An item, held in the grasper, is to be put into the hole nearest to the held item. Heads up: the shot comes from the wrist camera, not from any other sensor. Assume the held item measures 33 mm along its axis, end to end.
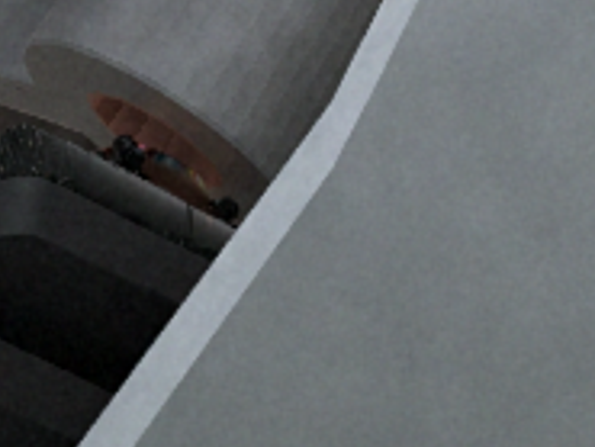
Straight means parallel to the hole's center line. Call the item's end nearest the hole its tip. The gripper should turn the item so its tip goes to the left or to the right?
So the tip goes to the right.

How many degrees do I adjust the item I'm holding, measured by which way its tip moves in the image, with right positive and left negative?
8°

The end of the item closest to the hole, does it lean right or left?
It leans left.

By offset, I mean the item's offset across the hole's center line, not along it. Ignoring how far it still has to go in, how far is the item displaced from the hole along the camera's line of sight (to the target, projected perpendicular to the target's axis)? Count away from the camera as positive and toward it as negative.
+3.0 mm

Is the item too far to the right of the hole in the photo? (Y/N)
Y

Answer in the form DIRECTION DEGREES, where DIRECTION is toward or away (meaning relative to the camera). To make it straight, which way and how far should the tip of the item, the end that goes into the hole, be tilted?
away 3
